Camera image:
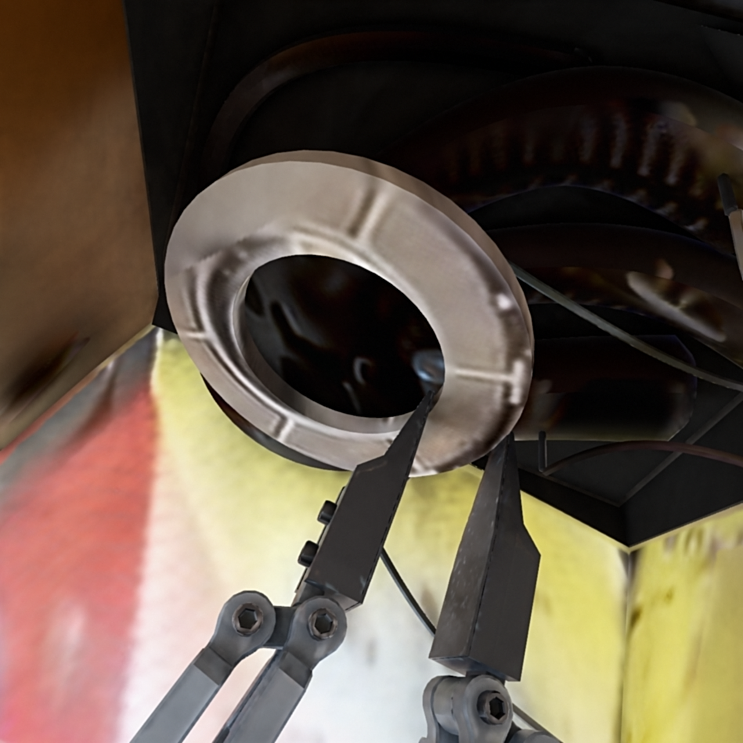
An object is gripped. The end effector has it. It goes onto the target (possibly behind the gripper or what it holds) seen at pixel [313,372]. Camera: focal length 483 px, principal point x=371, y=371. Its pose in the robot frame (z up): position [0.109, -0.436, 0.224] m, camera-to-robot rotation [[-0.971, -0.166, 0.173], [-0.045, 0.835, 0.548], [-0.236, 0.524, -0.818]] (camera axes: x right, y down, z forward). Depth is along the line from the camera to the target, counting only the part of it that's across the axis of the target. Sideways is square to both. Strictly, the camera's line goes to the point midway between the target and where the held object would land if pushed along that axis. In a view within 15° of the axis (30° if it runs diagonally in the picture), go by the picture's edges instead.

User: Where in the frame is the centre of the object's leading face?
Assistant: x=342, y=341

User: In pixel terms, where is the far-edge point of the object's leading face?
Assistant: x=287, y=428

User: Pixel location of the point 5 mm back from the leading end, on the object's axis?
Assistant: x=336, y=352

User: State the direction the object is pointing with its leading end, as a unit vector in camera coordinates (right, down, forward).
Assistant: [0.32, -0.65, 0.69]

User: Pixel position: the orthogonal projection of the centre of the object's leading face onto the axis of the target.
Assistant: x=300, y=393

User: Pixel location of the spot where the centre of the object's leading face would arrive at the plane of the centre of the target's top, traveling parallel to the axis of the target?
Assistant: x=354, y=321

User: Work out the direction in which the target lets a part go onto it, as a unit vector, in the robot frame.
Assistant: [0.00, 0.00, -1.00]

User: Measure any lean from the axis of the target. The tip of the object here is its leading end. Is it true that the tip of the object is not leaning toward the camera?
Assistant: No

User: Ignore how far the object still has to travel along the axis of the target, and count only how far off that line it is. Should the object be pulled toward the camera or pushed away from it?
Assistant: pushed

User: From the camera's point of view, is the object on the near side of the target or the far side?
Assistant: The near side.

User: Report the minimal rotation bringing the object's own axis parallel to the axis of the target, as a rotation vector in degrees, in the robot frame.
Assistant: [10, -5, 0]

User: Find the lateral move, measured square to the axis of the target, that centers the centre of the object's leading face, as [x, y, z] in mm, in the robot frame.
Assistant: [13.7, 21.2, 0.0]

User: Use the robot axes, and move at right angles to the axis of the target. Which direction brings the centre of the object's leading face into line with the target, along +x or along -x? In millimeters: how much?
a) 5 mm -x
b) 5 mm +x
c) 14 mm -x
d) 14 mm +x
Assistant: d
